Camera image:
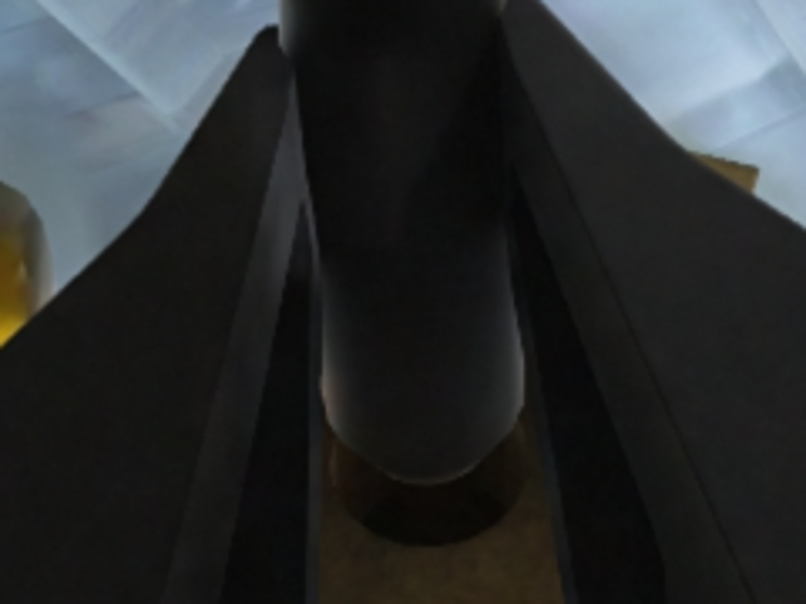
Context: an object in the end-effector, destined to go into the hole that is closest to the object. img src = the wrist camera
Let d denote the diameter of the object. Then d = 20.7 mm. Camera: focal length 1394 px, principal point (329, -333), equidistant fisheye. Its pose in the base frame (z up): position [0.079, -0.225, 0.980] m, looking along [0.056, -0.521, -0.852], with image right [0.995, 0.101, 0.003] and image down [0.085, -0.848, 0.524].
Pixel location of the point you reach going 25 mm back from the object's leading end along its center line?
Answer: (416, 304)

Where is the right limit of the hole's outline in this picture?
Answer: (529, 449)

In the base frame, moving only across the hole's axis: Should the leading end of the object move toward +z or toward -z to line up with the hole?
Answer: +z

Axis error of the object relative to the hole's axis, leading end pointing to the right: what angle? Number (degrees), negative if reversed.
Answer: 0

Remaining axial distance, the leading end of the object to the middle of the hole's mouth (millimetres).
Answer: 4.2 mm

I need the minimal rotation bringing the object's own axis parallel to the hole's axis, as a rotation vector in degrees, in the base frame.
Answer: [3, 1, 0]

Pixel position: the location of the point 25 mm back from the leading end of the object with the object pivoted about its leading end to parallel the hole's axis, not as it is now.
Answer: (418, 316)

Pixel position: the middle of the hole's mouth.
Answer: (429, 459)

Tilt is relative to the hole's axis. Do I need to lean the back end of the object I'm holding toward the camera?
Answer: Yes.

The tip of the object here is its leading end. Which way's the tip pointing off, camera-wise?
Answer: Toward the camera.

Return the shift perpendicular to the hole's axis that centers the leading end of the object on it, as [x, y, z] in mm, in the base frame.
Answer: [0.1, 0.0, 1.6]

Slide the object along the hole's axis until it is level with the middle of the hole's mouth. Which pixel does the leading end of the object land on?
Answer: (428, 447)

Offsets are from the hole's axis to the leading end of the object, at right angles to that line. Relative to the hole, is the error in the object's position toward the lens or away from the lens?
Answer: Away from the lens

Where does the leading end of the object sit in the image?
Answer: (427, 431)

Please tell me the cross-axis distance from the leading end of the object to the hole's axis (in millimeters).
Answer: 1.6

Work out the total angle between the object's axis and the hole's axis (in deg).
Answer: 3
